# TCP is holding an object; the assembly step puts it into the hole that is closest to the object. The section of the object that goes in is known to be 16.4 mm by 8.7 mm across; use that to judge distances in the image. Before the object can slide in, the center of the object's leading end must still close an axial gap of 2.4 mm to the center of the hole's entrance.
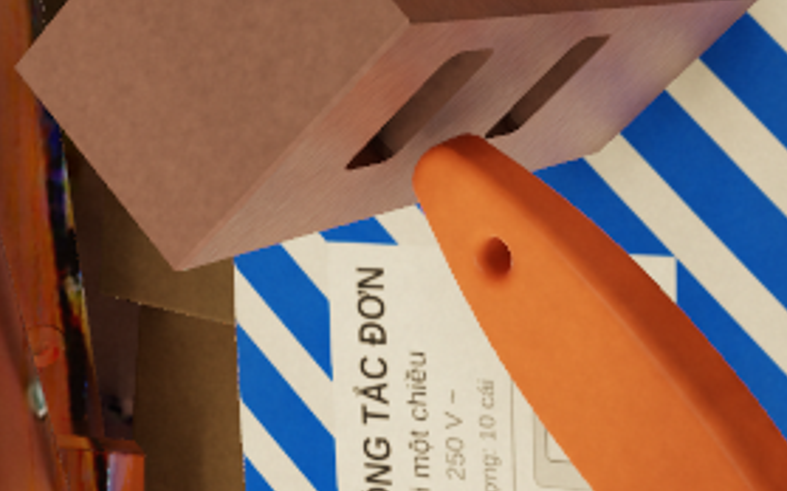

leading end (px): (434, 148)
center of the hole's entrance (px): (419, 109)
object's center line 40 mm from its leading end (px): (643, 408)
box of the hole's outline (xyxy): [338, 47, 500, 173]
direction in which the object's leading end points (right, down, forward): [-0.62, -0.77, 0.16]
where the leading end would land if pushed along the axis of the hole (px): (422, 134)
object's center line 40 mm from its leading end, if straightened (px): (647, 405)

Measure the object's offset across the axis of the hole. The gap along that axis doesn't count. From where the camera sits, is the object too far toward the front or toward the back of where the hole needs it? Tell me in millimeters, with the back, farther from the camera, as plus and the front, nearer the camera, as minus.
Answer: +10.0 mm

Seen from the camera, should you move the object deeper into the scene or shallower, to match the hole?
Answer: Shallower

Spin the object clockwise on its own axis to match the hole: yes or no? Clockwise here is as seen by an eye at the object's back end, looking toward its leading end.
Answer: yes

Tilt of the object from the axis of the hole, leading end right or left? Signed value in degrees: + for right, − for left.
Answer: 1
